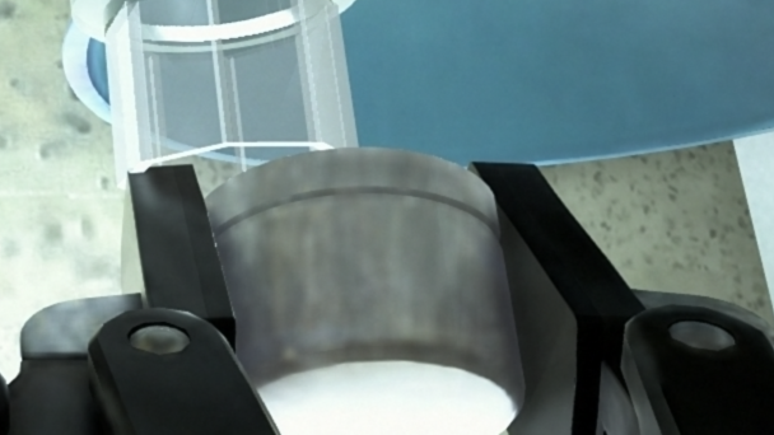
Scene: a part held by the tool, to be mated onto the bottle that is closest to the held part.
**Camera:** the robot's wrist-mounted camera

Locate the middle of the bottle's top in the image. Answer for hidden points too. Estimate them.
(237, 174)

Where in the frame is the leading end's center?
(340, 217)

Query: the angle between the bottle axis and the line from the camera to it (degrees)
76

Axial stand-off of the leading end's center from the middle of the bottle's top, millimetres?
6 mm

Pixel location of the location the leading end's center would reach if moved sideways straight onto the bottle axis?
(244, 232)

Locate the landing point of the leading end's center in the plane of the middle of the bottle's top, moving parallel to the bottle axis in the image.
(332, 158)

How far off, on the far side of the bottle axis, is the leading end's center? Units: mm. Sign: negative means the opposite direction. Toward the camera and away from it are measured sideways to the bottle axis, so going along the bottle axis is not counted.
-3

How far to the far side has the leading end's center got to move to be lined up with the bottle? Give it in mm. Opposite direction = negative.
+3

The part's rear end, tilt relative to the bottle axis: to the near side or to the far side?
near side

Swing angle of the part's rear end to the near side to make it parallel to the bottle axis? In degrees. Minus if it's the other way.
-13
